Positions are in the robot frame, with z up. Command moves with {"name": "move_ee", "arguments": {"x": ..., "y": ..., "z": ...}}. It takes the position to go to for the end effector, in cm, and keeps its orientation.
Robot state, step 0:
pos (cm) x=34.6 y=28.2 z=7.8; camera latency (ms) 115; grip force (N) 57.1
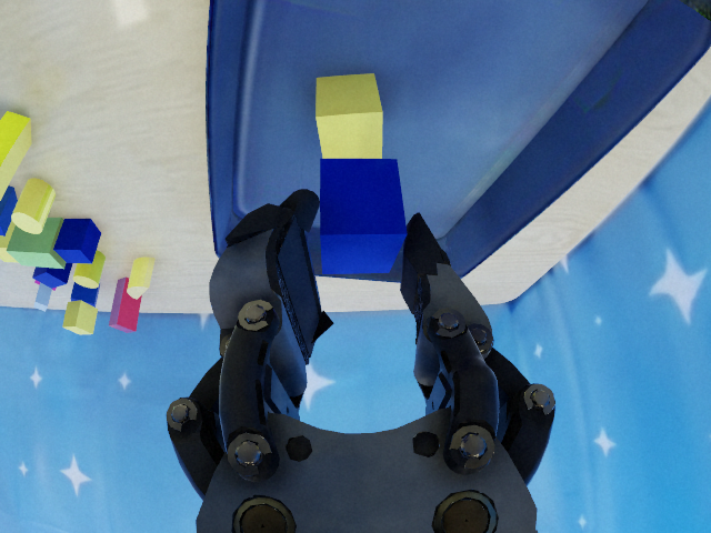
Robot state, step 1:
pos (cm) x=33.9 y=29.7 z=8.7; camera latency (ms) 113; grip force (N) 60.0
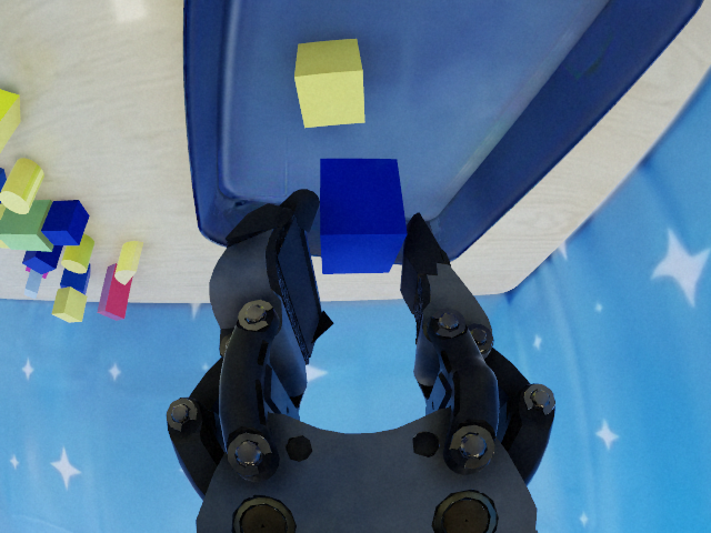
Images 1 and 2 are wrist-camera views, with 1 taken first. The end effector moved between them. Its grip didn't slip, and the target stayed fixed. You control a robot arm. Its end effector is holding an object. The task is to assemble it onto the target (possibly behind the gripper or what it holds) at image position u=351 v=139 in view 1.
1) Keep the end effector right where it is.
{"name": "move_ee", "arguments": {"x": 33.9, "y": 29.7, "z": 8.7}}

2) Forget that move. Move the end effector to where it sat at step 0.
{"name": "move_ee", "arguments": {"x": 34.6, "y": 28.2, "z": 7.8}}
